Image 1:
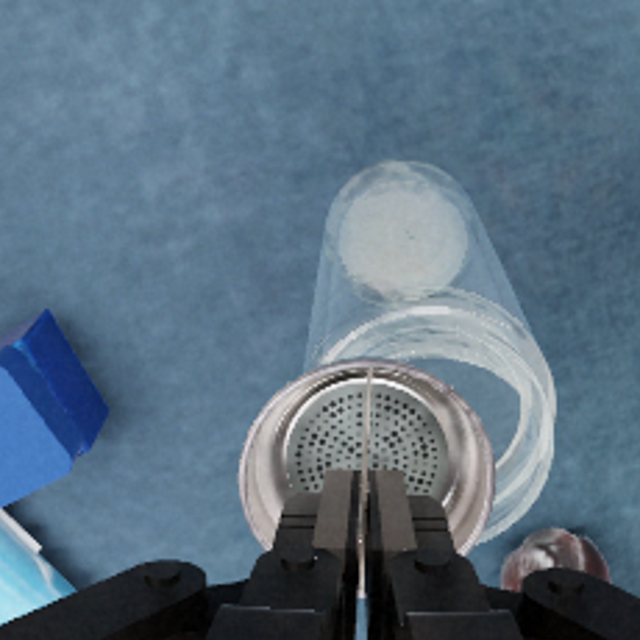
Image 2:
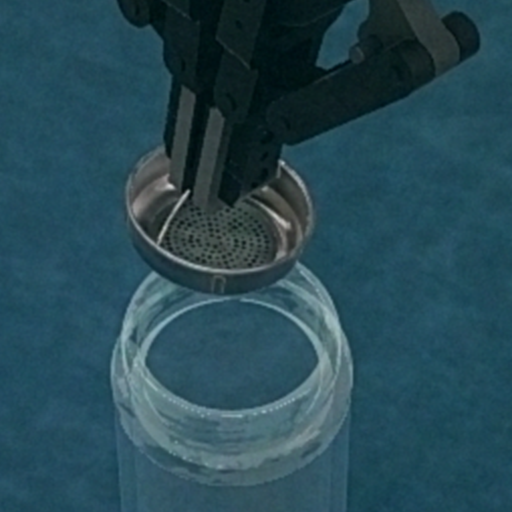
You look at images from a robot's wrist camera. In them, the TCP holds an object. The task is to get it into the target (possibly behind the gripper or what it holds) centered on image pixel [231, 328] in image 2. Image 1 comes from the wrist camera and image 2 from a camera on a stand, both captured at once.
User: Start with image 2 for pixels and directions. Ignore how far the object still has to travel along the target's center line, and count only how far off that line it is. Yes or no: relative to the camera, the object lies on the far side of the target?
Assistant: Yes
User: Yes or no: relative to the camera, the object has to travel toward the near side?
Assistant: Yes
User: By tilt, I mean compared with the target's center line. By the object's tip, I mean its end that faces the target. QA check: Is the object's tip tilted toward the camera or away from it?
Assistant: The tip is tilted 8° toward the camera.
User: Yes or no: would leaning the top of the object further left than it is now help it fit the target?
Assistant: yes
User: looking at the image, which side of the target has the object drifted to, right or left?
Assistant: left
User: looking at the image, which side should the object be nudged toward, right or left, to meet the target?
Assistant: right
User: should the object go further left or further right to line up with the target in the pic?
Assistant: further right
